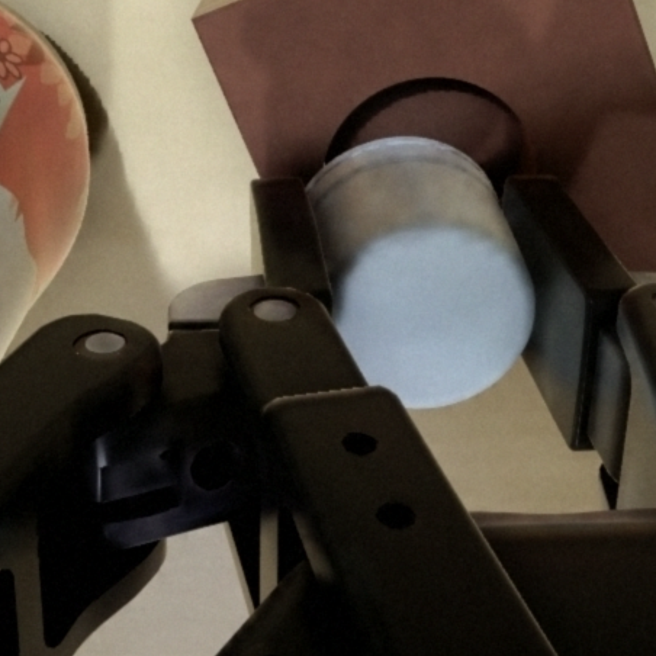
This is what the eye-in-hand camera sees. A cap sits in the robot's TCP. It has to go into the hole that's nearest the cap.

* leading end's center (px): [393, 229]
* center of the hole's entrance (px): [428, 177]
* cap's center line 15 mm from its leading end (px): [411, 282]
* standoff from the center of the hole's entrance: 6.9 mm
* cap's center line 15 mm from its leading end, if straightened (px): [399, 272]
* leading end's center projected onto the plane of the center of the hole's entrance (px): [391, 211]
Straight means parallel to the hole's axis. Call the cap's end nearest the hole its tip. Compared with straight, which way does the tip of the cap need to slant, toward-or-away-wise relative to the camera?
Away from the camera
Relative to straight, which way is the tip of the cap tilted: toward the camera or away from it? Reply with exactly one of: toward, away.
toward
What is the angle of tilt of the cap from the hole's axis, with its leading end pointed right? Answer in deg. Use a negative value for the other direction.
-5
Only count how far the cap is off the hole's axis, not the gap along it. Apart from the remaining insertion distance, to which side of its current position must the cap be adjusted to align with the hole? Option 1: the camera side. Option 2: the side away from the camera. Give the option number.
1
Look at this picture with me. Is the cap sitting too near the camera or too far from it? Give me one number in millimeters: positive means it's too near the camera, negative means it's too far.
-4.7 mm
